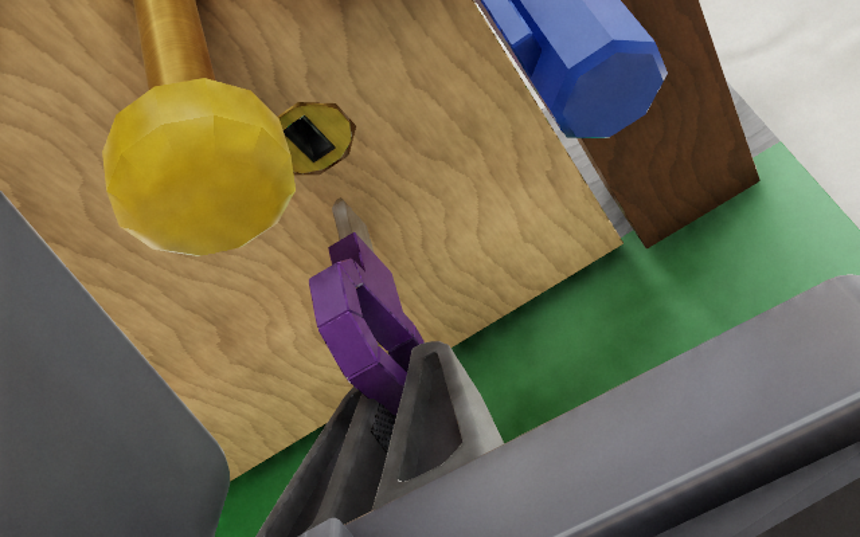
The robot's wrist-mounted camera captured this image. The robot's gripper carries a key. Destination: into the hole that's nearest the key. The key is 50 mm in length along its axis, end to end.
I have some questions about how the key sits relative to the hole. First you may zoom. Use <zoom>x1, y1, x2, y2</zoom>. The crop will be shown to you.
<zoom>180, 10, 490, 320</zoom>
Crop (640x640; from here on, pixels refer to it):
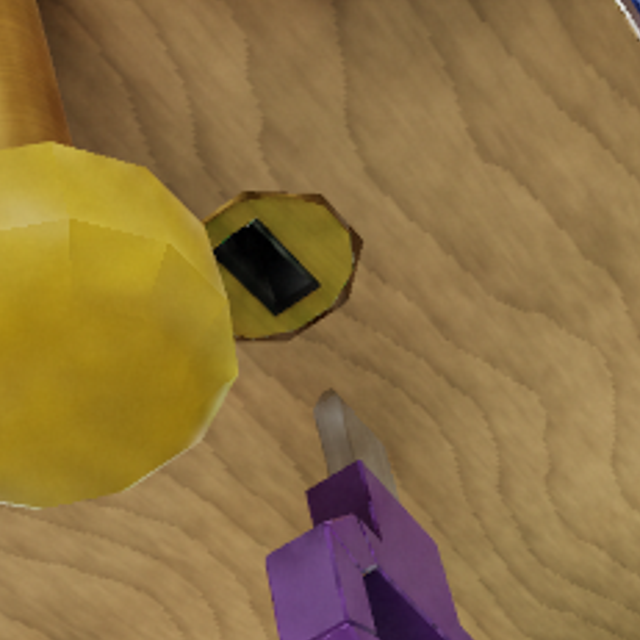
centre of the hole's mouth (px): [265, 269]
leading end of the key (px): [345, 413]
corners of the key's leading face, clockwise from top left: [311, 393], [332, 381], [377, 432], [357, 444]
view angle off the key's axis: 40°
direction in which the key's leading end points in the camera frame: [-0.23, -0.68, 0.70]
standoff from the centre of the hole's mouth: 17.1 mm
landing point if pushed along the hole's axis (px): [303, 300]
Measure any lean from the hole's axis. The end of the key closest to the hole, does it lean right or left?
It leans right.
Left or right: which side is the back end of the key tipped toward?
Left
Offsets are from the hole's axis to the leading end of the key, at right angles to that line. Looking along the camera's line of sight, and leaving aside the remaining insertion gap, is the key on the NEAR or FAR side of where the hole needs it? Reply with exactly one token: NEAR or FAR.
FAR
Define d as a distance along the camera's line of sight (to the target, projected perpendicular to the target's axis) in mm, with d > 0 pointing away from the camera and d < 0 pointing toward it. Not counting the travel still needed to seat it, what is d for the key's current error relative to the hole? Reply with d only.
5.8
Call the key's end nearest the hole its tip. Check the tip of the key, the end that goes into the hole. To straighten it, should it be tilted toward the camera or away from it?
Toward the camera
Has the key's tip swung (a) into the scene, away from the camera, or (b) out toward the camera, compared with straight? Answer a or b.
a
